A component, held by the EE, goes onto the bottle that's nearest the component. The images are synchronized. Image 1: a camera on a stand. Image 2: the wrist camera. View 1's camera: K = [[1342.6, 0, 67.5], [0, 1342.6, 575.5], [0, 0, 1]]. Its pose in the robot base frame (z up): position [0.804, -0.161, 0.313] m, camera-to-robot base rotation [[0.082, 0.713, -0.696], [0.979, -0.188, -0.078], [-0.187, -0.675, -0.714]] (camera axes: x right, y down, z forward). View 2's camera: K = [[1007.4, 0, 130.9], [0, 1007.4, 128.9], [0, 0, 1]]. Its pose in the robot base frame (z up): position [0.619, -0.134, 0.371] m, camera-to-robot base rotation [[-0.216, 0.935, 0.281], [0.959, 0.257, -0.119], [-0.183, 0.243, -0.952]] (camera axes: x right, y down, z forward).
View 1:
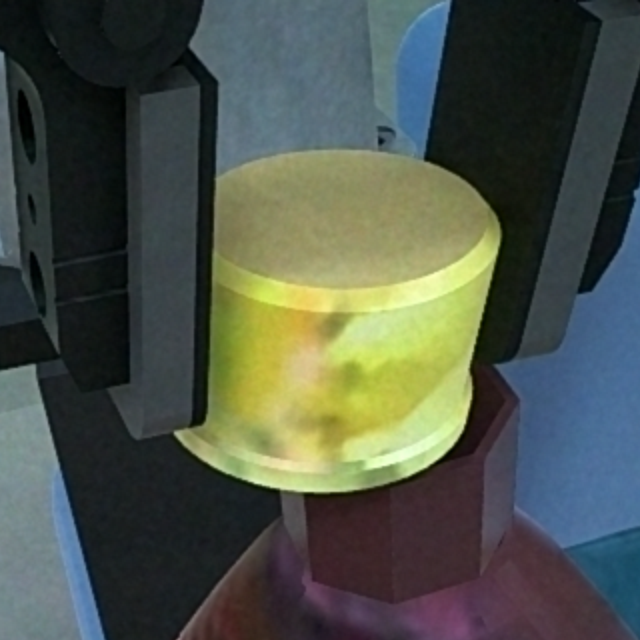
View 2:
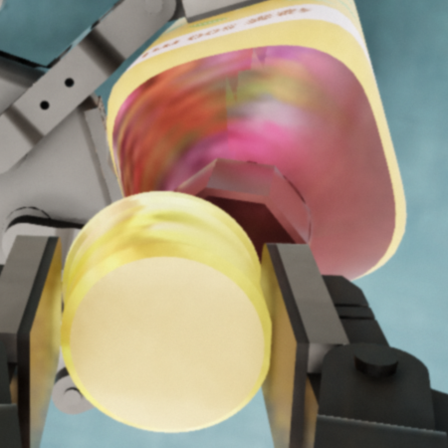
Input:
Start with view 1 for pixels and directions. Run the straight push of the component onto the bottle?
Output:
No. Tilt the component's back end 8.6 deg left and 3.6 deg to the near side, pivoting on its leading end. Move the component 8.7 mm right and 5.9 mm to the far side. Then push it straight on.
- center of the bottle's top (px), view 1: (391, 403)
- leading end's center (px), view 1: (312, 399)
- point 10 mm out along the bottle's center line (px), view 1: (390, 333)
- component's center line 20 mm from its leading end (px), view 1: (331, 237)
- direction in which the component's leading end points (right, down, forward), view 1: [0.03, 0.72, 0.70]
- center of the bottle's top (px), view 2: (228, 262)
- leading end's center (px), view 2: (162, 282)
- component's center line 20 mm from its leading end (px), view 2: (163, 336)
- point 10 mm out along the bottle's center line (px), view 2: (222, 285)
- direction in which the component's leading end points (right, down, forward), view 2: [0.02, -0.25, 0.97]
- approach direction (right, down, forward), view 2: [0.18, -0.24, 0.95]
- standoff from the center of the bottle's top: 6.4 mm
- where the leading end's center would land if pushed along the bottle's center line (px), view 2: (167, 268)
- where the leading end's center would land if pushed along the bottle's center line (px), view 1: (315, 442)
